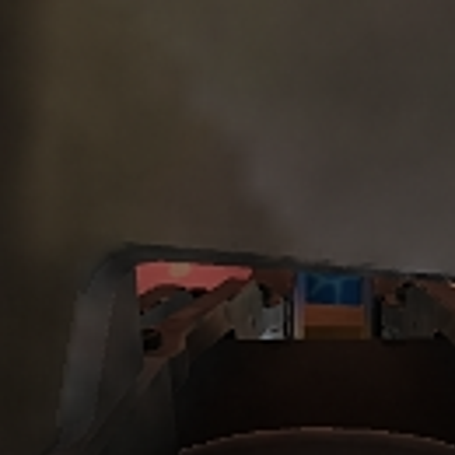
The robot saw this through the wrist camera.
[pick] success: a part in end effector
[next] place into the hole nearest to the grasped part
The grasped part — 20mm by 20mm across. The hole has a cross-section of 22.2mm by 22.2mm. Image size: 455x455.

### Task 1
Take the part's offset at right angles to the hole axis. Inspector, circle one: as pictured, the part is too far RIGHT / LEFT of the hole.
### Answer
Right
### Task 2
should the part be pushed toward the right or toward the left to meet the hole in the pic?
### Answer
toward the left
